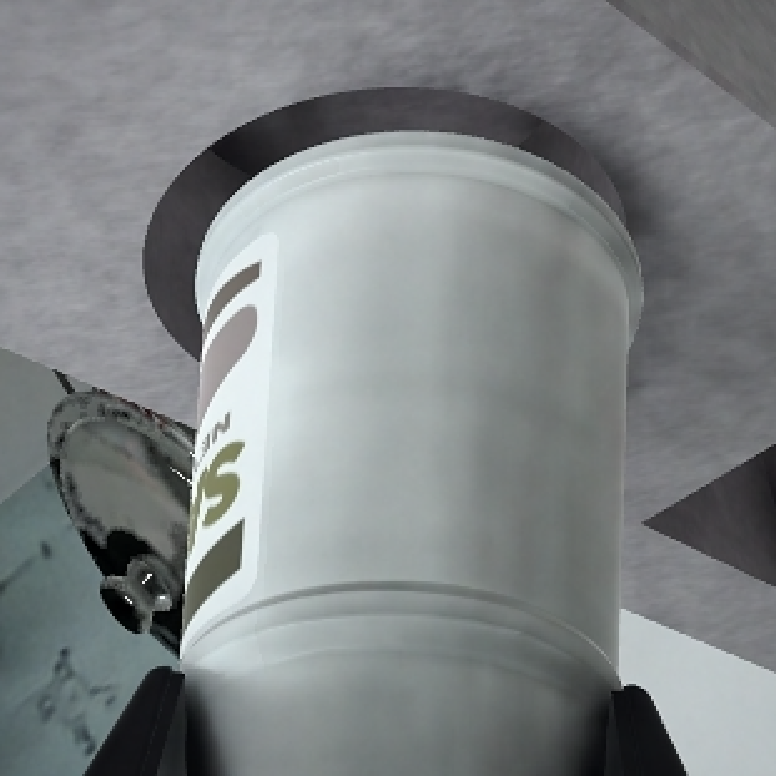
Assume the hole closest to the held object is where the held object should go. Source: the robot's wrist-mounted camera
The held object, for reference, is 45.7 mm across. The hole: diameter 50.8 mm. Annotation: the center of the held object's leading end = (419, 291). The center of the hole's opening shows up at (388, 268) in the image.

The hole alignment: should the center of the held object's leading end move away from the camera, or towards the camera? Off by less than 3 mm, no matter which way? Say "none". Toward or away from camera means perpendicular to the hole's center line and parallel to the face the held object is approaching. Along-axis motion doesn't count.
none

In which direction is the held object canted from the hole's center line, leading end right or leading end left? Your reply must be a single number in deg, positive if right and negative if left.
6

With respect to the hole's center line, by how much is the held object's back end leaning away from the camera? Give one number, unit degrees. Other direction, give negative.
-1

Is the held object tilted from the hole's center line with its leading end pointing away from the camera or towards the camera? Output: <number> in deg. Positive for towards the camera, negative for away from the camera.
-1

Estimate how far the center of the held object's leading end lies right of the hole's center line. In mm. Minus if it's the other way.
3.1

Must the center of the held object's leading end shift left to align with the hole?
yes
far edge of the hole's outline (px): (403, 410)
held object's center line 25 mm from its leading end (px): (412, 492)
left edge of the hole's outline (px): (146, 291)
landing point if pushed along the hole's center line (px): (417, 263)
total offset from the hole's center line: 3.1 mm
